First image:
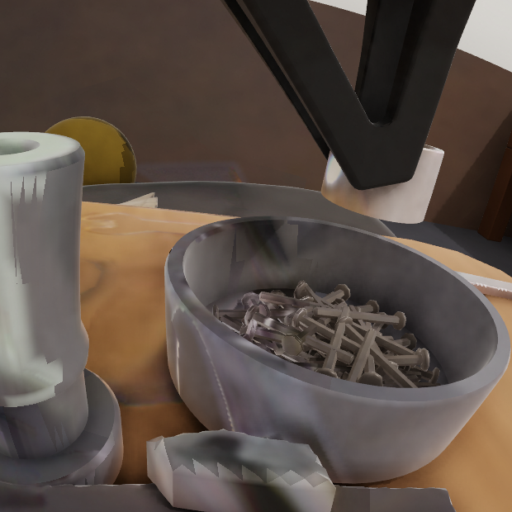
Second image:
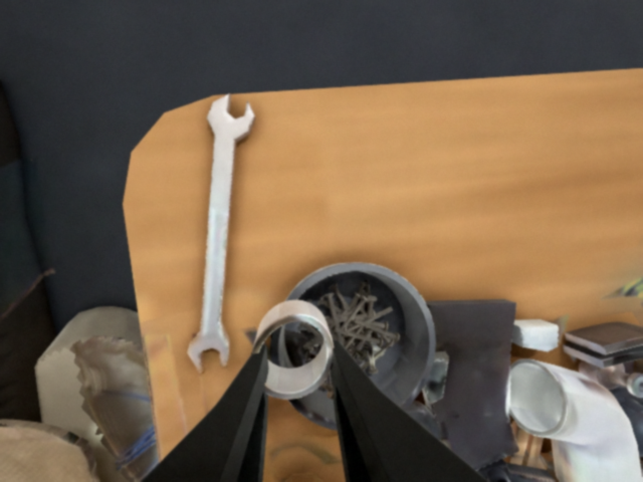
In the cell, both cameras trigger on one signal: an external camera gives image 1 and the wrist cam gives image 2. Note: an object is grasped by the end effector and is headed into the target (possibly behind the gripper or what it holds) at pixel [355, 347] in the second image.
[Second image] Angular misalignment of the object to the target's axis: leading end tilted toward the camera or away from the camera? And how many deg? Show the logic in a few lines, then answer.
If it were straight, the object would be seen about 20° from end-on
It's seen about 21° from end-on
Its tail end leans 21 - 20 = 1° away from the camera, so its leading end points toward the camera
Final answer: toward, 1°

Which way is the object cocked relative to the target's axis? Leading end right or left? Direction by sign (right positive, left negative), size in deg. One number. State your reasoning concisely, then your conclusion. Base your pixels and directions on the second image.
Leading end at [292, 335]
10 mm back along its center line: [292, 346]
If it were straight, that would be at [292, 345]
The difference has a component of 0.3 px left
At about 2.79 px/mm, that's 0.3 / 2.79 = 0.1 mm
Its tail end leans asin(0.1 / 10) = 1° that way, so its leading end points right
Final answer: 1

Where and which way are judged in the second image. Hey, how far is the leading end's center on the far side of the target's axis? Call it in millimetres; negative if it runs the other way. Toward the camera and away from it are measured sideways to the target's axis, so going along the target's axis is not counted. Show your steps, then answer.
The second image: leading end at [292, 335], target at [355, 347]
The first image: leading end at [372, 203], target at [346, 279]
Let g be the gap along the axis, d the offset away from the second image's camera, and s the offset to the right in the second image
s ≈ -23.6 mm
In the second image it looks -16.1 mm out along the axis: 0.44 g + 0.88 d + 0.18 s = -16.1
In the first image it looks 22.1 mm out along the axis: 0.91 g - 0.25 d - 0.33 s = 22.1
Solving: g = 10.6 mm, d = -18.8 mm
Final answer: -18.8

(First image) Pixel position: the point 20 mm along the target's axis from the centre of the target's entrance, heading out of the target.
[371, 192]

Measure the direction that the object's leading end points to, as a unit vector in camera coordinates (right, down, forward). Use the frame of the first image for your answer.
[-0.20, 0.88, 0.43]

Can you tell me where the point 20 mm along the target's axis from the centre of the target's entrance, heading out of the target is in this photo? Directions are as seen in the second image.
[367, 369]

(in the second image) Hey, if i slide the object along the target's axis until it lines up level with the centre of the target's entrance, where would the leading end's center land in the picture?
[292, 326]

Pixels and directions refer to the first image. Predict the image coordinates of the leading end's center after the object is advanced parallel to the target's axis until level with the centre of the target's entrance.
[362, 238]

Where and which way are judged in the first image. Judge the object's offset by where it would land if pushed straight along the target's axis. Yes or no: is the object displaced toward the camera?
No

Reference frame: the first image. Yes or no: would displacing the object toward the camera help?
Yes

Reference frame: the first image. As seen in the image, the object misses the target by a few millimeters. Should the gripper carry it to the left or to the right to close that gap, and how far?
To the left, 0.9 mm

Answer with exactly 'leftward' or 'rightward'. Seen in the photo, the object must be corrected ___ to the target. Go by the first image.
leftward
